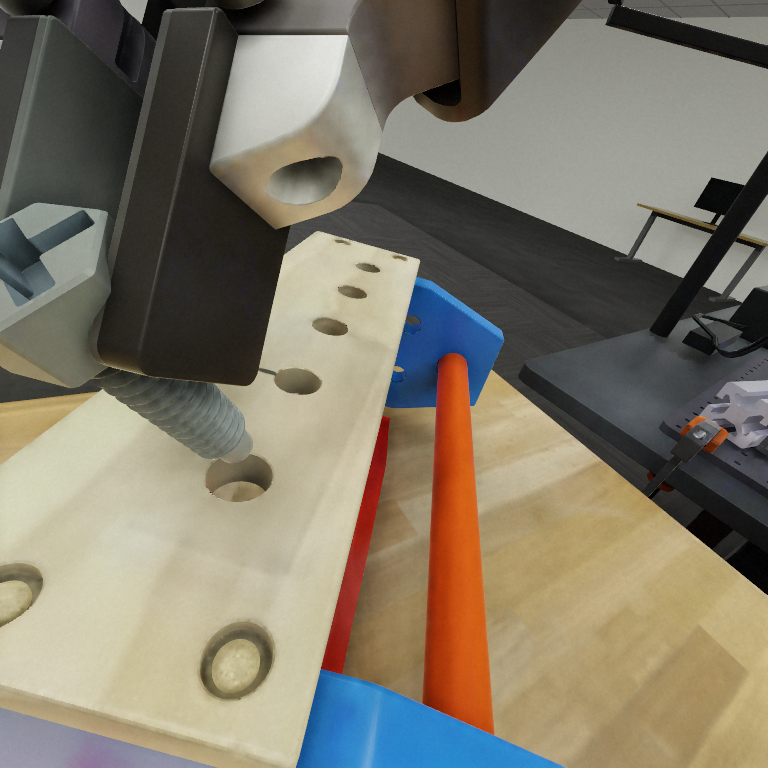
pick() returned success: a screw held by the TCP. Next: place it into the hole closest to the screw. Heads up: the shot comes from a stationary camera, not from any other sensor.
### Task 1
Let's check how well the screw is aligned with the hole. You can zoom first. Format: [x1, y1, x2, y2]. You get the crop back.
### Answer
[50, 240, 350, 540]
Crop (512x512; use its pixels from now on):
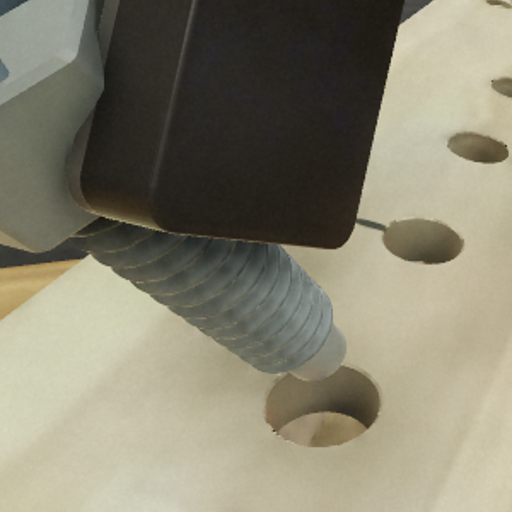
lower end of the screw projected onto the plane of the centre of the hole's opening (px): x=317, y=398
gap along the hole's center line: 8.1 mm
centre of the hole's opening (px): x=324, y=401
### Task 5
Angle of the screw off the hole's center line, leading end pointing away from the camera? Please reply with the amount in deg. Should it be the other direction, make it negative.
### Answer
+21
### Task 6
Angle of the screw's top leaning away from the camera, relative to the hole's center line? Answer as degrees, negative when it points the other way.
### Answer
-21
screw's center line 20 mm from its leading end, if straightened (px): x=324, y=219
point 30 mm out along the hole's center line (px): x=332, y=207
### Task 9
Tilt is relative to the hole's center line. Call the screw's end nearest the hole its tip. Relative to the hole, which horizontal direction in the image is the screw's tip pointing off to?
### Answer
Right
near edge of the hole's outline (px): x=322, y=445
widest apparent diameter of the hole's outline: 115 px
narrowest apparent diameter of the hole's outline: 82 px
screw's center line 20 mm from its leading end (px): x=231, y=278
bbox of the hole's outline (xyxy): [265, 362, 380, 445]
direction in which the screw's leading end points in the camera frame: [0.12, 0.50, 0.86]
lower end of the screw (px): x=319, y=353
